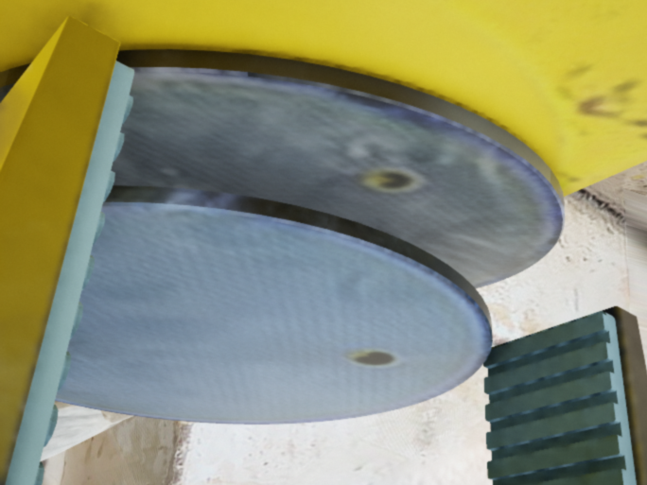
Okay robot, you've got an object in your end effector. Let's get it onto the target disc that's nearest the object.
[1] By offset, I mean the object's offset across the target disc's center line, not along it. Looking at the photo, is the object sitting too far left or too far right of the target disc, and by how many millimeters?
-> Too far left, 6.2 mm
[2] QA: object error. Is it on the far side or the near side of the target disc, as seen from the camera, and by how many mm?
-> Far side, 11.3 mm
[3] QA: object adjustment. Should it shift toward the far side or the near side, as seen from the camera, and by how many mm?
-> Near side, 11.3 mm
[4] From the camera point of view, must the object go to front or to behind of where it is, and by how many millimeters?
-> To front, 11.3 mm
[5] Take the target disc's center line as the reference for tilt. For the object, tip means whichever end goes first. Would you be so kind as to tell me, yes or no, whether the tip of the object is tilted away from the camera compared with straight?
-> Yes
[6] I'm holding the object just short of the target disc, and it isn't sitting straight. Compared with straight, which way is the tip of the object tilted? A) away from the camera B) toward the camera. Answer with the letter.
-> A
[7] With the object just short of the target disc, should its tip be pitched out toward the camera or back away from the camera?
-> Out toward the camera
